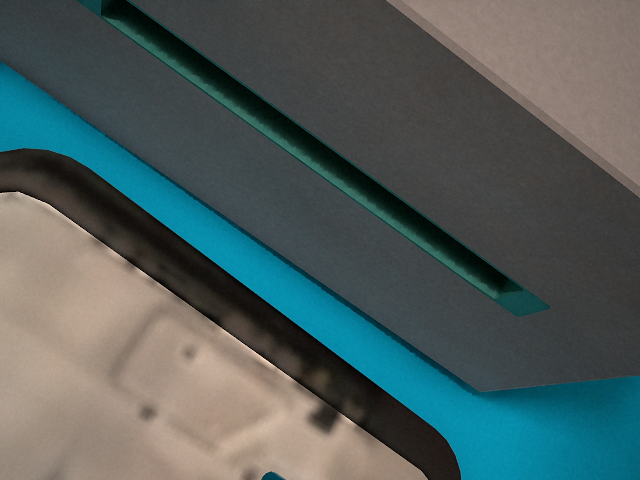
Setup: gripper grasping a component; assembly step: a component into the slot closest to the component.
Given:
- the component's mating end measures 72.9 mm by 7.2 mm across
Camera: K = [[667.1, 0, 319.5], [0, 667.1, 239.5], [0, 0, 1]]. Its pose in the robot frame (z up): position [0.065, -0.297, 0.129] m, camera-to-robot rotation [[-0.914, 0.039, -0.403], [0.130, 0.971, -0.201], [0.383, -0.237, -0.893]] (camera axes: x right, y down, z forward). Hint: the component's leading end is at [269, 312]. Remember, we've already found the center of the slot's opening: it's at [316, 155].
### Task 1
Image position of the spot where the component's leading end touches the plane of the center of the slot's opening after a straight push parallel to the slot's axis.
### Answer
[360, 164]
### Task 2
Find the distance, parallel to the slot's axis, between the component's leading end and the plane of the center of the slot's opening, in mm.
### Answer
25.3 mm
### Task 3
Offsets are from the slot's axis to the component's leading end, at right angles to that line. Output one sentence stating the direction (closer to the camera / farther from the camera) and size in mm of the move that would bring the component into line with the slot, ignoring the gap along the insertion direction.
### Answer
Move it 4.7 mm farther from the camera.
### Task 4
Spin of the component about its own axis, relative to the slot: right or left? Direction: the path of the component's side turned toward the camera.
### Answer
right
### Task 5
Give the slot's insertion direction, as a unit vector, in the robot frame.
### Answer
[-0.63, -0.78, 0.00]
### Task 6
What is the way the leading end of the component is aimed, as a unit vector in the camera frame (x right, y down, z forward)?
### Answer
[0.47, -0.78, 0.42]
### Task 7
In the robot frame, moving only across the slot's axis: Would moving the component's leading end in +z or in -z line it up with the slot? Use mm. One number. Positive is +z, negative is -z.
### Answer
-5.6
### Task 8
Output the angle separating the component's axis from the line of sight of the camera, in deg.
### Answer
73 deg
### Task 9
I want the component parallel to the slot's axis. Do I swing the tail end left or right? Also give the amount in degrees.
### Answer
0 deg
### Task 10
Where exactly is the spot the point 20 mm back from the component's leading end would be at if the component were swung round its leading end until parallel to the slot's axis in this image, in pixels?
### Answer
[180, 459]
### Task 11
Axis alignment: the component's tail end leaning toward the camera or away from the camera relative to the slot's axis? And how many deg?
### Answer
toward, 1 deg
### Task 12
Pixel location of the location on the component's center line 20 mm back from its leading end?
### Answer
[180, 459]
